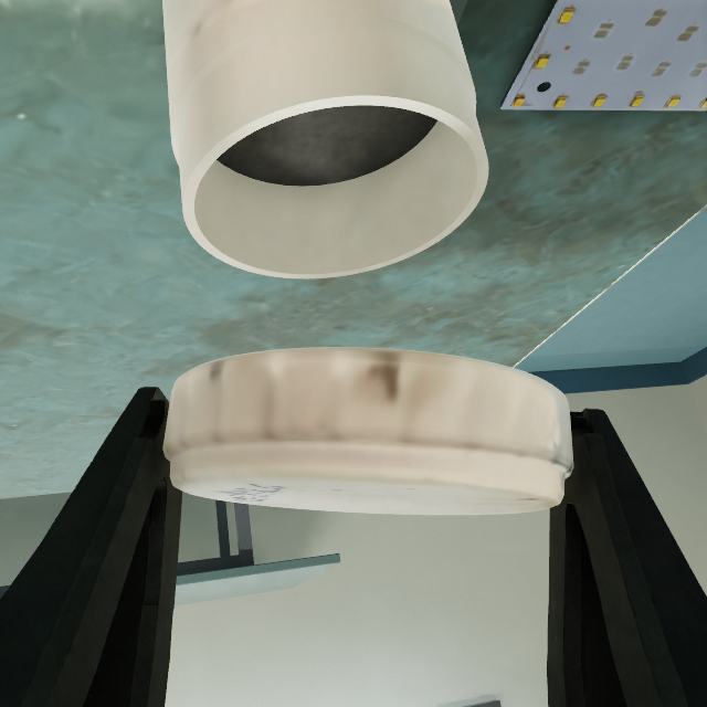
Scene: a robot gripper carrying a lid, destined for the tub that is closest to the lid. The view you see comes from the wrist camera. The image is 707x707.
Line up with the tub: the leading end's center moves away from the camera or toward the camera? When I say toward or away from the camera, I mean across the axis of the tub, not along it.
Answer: Toward

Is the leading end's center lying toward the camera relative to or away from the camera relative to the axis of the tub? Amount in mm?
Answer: Away, 5.1 mm

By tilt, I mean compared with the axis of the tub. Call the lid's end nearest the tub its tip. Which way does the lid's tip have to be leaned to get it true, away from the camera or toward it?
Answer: Away

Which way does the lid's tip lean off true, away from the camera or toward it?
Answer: Toward

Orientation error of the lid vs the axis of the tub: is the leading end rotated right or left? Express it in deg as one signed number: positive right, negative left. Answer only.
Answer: 11.8

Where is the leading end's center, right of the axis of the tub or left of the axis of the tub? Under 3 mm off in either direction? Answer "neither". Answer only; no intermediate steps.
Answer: neither

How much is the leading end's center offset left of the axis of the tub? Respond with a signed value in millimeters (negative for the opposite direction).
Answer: 0.6
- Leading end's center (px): (368,402)
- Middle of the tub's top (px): (338,205)
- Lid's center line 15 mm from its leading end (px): (365,495)
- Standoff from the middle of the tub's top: 34.9 mm
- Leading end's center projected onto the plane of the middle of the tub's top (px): (337,221)
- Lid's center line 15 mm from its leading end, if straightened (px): (384,493)
